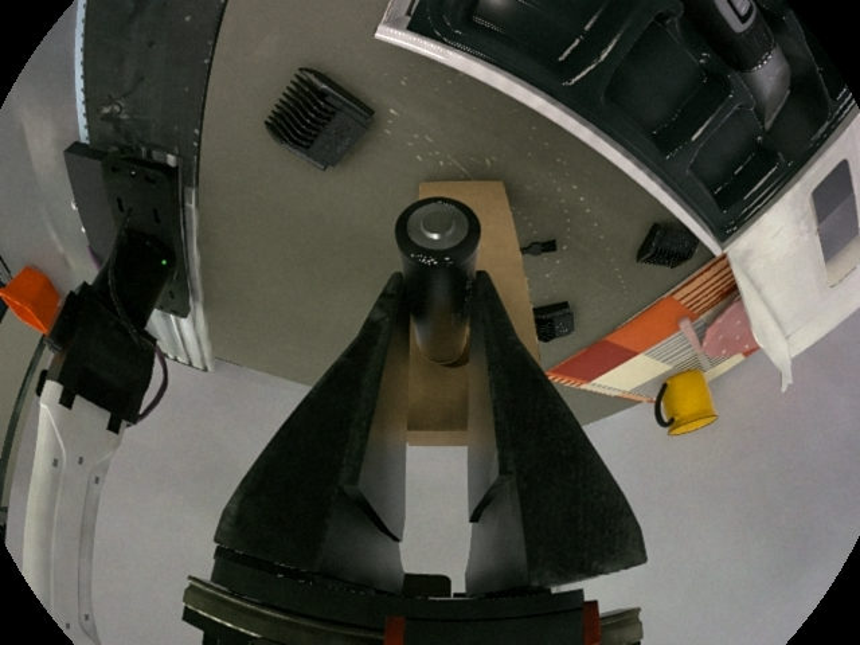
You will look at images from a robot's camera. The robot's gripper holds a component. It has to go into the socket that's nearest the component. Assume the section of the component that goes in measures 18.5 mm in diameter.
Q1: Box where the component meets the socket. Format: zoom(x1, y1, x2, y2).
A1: zoom(310, 150, 580, 420)
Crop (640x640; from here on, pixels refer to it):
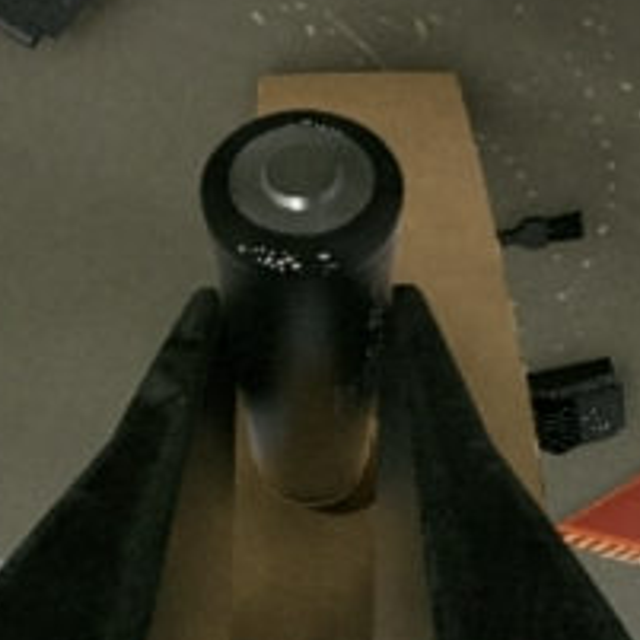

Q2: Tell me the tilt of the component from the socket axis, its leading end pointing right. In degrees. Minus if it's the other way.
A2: -1

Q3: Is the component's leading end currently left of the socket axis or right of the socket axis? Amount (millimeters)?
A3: Left, 4.3 mm

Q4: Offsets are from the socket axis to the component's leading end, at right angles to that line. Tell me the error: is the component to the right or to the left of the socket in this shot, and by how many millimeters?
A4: To the left, 4.3 millimeters

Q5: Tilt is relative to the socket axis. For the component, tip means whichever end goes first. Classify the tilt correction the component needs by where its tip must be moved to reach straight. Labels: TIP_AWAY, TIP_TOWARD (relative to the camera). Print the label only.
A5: TIP_TOWARD

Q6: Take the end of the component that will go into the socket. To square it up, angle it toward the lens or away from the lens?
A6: Toward the lens

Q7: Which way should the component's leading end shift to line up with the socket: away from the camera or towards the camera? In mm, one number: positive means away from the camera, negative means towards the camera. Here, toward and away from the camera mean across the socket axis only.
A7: -0.3

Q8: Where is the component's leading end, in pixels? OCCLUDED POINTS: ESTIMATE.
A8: (311, 452)

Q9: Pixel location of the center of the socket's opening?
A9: (337, 459)

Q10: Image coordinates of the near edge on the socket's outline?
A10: (341, 514)

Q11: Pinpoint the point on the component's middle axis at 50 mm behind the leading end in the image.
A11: (305, 283)

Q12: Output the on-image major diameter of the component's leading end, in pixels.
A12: 113 px

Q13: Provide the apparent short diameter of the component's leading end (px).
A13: 105 px

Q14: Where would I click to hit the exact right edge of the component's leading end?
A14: (367, 449)

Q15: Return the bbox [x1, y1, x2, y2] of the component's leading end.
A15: [254, 400, 367, 506]

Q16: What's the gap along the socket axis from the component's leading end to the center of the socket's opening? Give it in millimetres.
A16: 2.3 mm

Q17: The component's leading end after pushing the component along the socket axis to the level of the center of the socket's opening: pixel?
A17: (311, 459)
